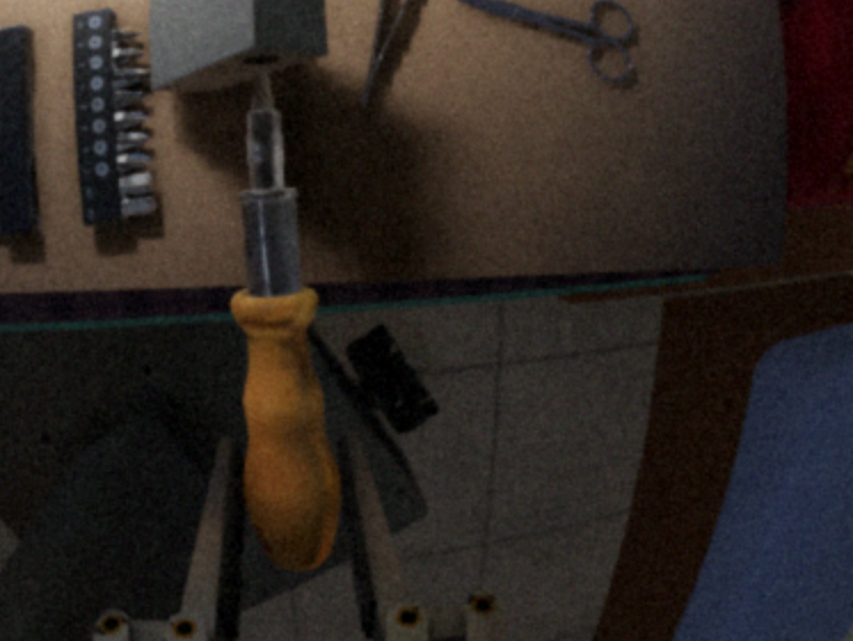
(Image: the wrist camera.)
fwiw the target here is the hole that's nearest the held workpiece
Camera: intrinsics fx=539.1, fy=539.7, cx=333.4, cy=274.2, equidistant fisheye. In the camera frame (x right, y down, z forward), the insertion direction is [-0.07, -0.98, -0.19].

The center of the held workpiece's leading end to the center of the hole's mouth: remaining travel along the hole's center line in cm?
0.18 cm
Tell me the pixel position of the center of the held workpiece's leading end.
[261, 67]
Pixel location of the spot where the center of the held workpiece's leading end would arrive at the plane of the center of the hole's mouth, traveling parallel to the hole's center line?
[260, 61]
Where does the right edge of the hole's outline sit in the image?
[280, 58]
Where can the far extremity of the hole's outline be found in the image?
[260, 63]
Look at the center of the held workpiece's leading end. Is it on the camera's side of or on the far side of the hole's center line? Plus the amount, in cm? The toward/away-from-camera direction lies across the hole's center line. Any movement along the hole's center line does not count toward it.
Can't tell exactly from this view: probably between 0.50 cm to the camera's side and 0.90 cm to the far side. A closer look or another angle would help.
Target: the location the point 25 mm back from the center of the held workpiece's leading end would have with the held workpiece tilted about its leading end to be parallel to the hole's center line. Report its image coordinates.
[266, 146]
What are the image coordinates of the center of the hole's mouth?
[260, 59]
